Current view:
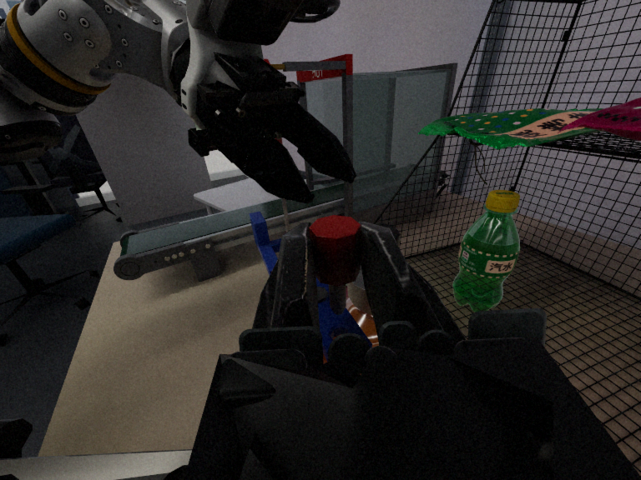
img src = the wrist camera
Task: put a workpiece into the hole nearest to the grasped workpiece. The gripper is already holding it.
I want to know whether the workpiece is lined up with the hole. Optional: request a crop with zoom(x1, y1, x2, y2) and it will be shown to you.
zoom(280, 240, 390, 350)
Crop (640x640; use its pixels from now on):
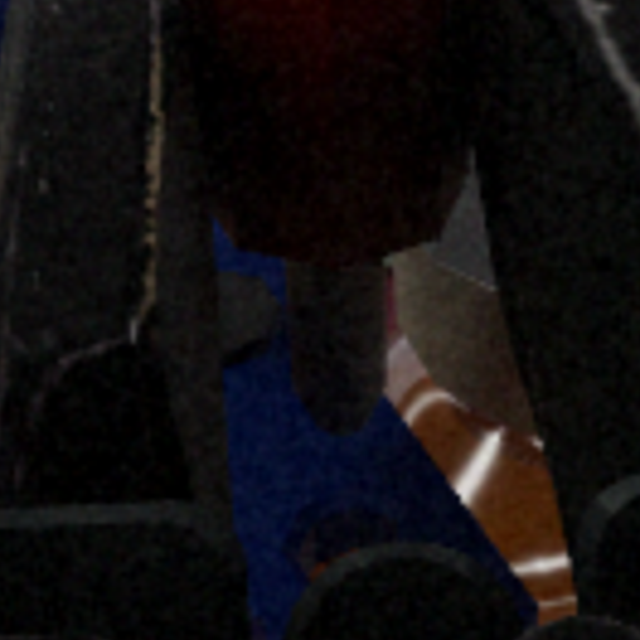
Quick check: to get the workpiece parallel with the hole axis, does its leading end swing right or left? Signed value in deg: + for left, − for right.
0
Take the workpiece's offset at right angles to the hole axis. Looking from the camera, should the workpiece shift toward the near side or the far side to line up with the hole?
Near side
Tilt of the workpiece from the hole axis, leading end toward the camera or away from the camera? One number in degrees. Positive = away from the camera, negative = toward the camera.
+1
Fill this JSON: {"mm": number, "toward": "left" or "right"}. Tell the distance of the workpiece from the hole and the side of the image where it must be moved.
{"mm": 1, "toward": "right"}
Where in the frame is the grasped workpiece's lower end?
(340, 417)
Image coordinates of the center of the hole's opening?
(357, 546)
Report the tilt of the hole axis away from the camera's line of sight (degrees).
41 degrees
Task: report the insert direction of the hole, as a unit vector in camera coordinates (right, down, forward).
[0.06, 0.87, 0.49]
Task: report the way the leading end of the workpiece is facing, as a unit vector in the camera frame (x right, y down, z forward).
[0.06, 0.86, 0.50]
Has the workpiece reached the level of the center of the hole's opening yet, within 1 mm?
No
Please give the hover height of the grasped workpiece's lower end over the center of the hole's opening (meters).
0.005 m
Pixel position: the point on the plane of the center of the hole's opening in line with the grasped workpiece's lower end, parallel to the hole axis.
(342, 466)
